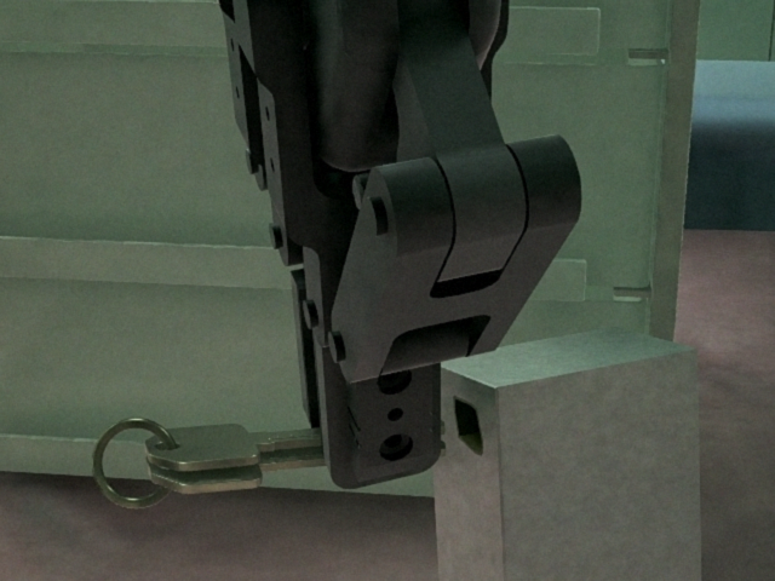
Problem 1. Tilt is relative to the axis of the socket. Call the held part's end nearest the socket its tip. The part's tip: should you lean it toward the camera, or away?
away
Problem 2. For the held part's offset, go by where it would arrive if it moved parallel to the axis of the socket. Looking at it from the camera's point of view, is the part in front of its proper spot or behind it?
behind
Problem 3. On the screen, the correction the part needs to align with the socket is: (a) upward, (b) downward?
(a) upward
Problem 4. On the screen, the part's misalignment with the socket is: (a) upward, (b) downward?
(b) downward
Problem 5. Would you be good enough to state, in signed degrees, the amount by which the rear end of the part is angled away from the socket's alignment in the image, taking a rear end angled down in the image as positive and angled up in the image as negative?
-6°
